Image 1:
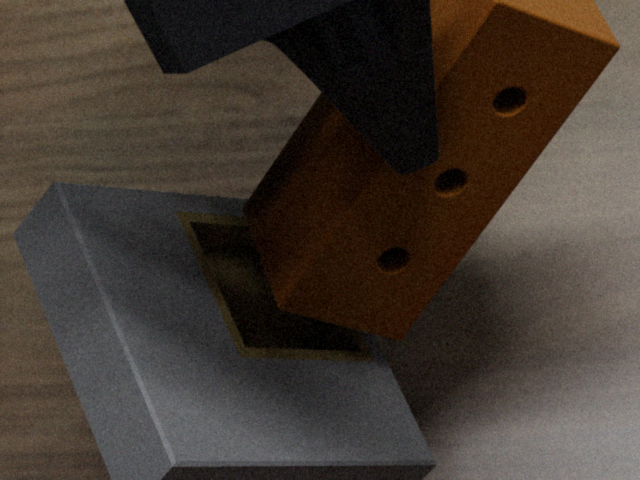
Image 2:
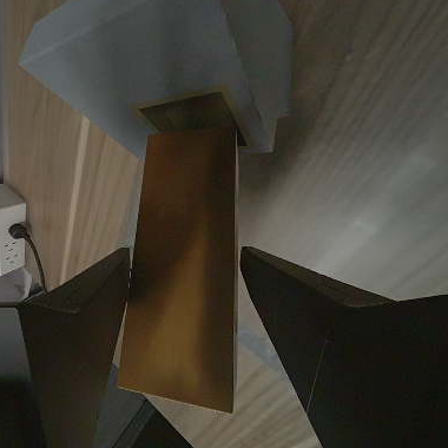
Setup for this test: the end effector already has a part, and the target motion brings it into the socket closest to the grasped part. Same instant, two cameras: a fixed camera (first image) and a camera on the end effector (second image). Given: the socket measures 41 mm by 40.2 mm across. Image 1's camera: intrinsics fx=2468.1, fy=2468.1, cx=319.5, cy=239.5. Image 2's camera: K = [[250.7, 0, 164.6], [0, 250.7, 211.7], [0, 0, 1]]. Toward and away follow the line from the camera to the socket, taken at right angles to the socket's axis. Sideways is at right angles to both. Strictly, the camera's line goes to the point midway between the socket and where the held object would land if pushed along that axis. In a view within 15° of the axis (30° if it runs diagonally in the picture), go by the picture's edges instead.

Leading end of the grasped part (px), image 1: (320, 275)
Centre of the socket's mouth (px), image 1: (275, 286)
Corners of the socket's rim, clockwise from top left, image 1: (189, 221), (303, 230), (360, 351), (245, 347)
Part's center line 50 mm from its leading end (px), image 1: (418, 136)
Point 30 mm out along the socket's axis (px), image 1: (338, 217)
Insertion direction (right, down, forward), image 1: [-0.55, 0.61, 0.56]
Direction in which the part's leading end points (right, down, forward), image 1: [-0.51, 0.72, 0.48]
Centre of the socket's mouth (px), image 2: (194, 128)
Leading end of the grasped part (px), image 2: (197, 152)
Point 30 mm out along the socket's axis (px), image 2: (182, 184)
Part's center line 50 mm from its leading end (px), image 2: (191, 248)
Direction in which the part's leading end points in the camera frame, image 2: [0.09, -0.96, 0.28]
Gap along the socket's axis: 7.7 mm
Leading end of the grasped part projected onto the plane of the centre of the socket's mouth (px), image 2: (200, 138)
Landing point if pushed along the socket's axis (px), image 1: (304, 292)

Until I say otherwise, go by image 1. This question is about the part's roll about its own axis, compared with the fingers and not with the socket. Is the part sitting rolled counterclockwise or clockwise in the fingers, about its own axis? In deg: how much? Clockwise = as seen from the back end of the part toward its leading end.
Counterclockwise, 19 deg

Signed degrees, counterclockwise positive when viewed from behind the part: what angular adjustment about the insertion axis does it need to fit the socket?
+14

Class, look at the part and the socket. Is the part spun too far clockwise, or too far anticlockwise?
clockwise

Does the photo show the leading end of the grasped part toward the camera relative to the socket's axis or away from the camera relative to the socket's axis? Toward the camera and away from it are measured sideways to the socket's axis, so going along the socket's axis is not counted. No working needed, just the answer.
Away

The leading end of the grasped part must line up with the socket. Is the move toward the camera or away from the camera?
Toward

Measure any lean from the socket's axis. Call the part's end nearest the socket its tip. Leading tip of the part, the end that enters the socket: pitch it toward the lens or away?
Away

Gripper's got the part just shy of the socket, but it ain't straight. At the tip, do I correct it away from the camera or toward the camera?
Away
